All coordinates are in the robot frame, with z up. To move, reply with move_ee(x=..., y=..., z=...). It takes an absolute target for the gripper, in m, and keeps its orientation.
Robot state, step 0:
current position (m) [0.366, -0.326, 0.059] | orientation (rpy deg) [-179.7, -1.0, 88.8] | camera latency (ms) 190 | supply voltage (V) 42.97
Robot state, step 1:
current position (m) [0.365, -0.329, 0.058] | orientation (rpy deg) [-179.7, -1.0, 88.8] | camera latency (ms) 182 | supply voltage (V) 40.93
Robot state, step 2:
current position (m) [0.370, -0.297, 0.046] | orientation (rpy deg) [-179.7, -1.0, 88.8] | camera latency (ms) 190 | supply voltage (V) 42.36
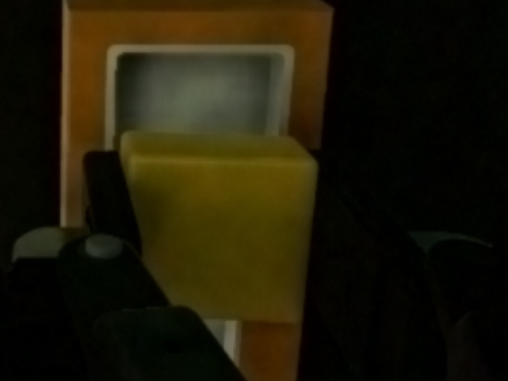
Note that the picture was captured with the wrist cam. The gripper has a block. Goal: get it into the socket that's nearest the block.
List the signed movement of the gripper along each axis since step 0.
[0.004, 0.029, -0.013]
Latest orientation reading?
[-179.7, -1.0, 88.8]
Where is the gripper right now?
[0.370, -0.297, 0.046]
